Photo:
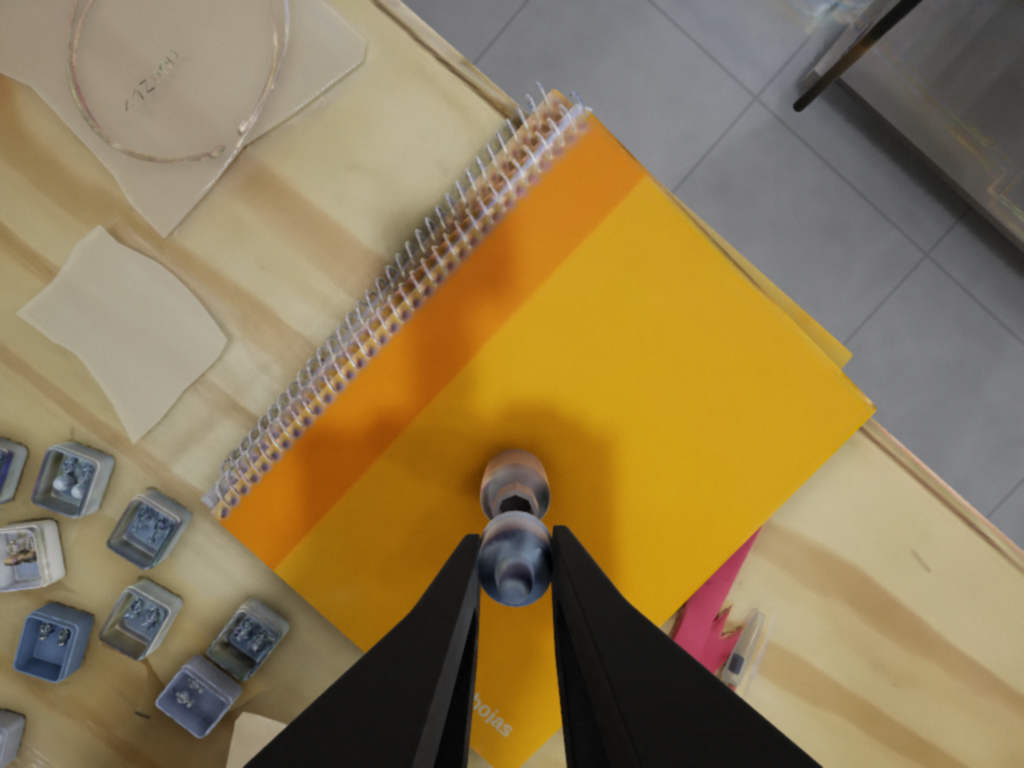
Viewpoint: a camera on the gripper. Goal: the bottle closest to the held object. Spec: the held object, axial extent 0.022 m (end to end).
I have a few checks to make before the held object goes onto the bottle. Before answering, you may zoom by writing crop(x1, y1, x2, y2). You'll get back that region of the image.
crop(430, 460, 620, 650)
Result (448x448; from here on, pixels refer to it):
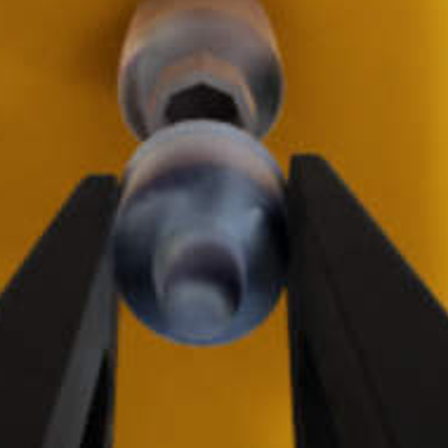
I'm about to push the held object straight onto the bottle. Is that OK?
No. Swing the held object's back end 3° further from the camera, pivoting on its leading end. Then slide it straight on.
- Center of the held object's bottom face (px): (204, 207)
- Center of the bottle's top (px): (201, 124)
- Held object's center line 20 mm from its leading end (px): (201, 294)
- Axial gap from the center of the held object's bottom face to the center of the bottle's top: 23.7 mm
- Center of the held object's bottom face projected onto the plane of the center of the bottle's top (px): (205, 127)
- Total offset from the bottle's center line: 0.6 mm
